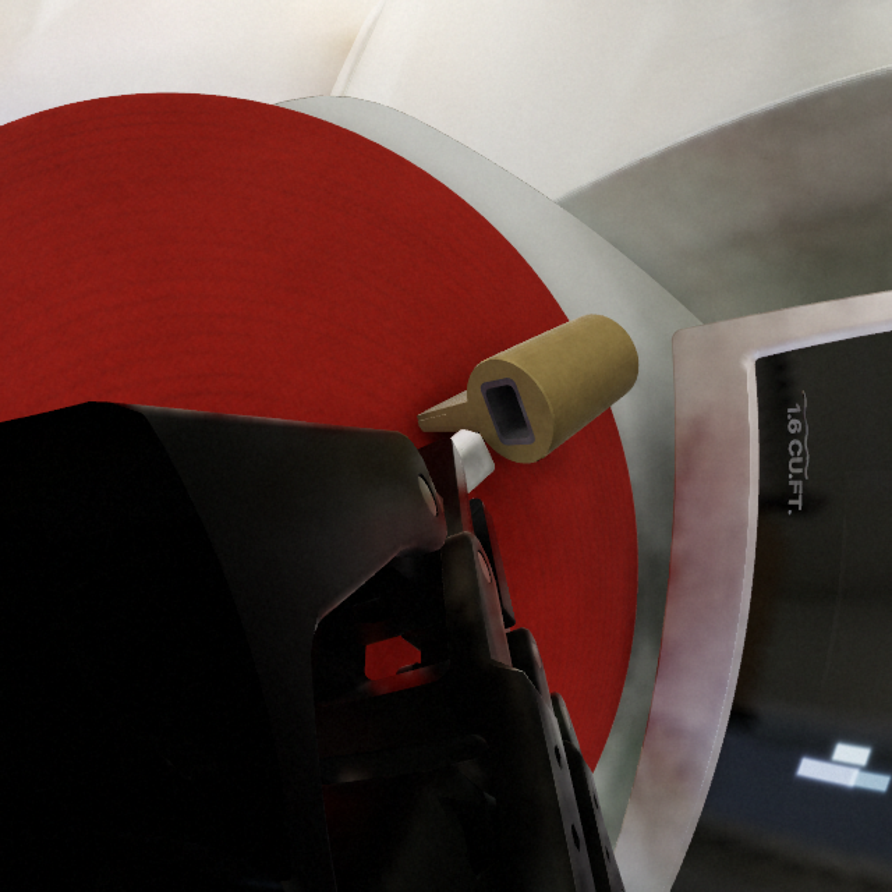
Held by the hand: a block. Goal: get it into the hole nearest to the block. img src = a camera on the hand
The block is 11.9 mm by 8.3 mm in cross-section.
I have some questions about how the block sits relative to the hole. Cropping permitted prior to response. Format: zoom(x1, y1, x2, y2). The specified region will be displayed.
zoom(420, 340, 580, 500)
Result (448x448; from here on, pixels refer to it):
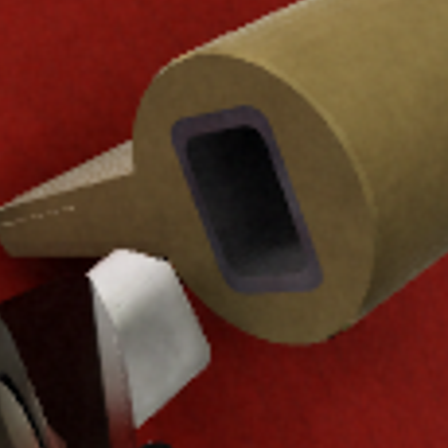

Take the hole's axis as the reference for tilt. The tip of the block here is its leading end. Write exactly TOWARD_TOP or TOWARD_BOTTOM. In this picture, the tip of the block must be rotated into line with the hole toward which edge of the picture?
TOWARD_BOTTOM

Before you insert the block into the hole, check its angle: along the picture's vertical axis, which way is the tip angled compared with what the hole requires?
Up

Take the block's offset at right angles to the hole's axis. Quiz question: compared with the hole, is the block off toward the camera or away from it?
Away from it

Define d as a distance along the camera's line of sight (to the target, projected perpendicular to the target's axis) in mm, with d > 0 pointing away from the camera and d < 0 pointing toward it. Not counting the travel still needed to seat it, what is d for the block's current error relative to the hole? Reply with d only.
12

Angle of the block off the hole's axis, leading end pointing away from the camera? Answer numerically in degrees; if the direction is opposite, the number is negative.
-12

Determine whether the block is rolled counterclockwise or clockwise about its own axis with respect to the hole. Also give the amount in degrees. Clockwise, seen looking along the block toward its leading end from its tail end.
11 deg clockwise

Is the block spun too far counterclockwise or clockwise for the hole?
Clockwise

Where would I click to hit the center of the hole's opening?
(244, 203)

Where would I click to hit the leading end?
(169, 300)

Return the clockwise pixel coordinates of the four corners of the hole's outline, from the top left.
(179, 137), (258, 122), (312, 272), (231, 277)

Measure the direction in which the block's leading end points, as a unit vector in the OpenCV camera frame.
[0.72, -0.60, 0.36]

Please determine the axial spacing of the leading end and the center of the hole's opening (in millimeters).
3

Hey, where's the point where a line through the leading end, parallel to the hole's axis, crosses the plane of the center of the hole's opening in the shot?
(194, 284)

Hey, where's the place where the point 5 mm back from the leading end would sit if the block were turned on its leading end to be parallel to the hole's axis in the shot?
(131, 324)
